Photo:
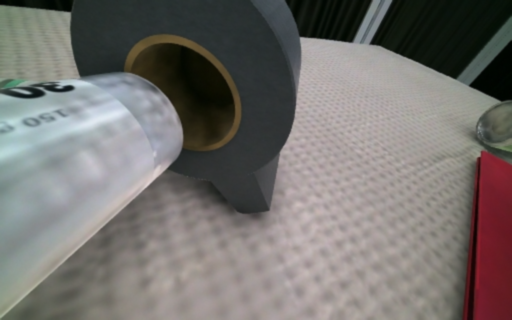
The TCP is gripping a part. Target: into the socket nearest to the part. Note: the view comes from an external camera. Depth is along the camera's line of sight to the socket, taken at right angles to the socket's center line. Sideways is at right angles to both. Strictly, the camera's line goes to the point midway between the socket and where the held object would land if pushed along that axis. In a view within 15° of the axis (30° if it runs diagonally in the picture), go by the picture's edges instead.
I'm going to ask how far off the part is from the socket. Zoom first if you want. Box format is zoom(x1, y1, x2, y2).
zoom(0, 0, 300, 300)
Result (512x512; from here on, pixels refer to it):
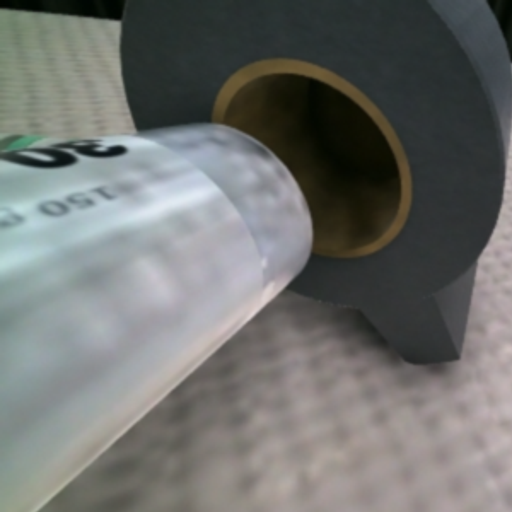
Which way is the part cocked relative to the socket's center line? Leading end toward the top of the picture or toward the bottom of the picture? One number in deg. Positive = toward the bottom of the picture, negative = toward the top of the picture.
+10
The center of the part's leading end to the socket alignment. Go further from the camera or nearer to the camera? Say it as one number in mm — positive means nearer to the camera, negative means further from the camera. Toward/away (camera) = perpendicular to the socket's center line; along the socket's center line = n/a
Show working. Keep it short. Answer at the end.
Leading end at (239, 211), socket at (311, 176)
Gap along the axis ≈ 5.1 mm
Pushed straight in, it lands at (252, 200)
Its miss has a component of 58.3 px further from the camera
Scale that way ≈ 3.32 px/mm
Offset = 58.3 / 3.32 = 17.6 mm
Answer: +17.6
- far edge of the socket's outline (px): (264, 217)
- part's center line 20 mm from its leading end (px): (159, 250)
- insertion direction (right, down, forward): [0.20, -0.64, 0.74]
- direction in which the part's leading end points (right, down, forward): [0.24, -0.48, 0.84]
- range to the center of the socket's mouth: 8.4 cm
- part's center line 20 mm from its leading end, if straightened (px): (173, 268)
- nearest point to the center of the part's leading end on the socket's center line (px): (300, 187)
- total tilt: 11°
